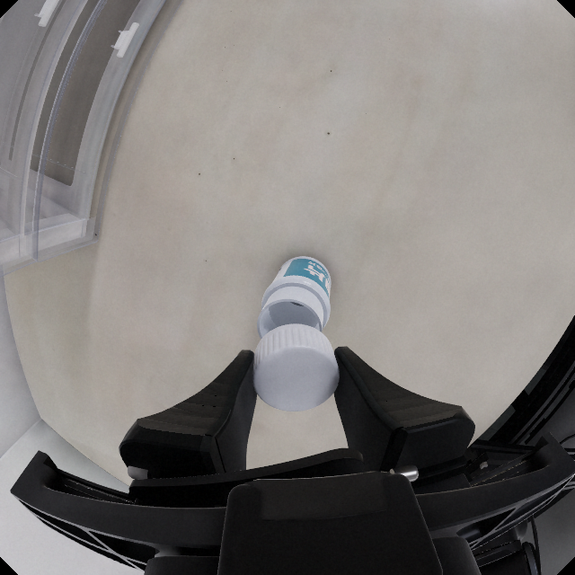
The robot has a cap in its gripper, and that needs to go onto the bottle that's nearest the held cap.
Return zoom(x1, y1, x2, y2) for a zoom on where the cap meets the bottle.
zoom(250, 300, 390, 440)
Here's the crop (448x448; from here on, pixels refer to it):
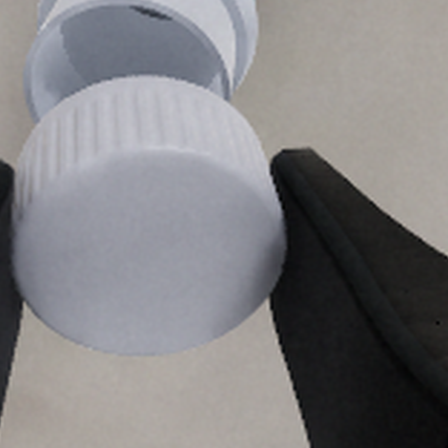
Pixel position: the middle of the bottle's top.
(125, 93)
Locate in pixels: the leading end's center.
(140, 184)
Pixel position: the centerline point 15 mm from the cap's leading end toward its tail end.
(148, 249)
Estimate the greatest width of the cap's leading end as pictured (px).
249 px
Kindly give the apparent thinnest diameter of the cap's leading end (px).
203 px
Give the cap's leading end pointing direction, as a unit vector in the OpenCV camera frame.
[-0.05, -0.34, 0.94]
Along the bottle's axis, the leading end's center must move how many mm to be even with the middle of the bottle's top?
8.2 mm
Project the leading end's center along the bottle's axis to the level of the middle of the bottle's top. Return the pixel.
(148, 153)
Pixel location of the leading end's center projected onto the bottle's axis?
(116, 122)
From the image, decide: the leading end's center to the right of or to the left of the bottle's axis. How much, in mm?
Right, 5.6 mm
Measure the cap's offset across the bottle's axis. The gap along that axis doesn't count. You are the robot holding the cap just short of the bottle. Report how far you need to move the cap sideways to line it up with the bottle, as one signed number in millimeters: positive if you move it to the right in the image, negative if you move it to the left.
-5.6 mm
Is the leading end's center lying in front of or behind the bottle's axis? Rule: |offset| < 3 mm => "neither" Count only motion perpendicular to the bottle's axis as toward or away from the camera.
Behind
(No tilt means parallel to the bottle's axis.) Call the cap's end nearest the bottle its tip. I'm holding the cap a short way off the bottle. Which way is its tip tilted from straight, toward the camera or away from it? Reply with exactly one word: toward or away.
away
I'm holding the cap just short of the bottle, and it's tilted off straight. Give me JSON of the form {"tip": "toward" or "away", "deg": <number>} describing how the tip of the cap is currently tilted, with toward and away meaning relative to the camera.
{"tip": "away", "deg": 3}
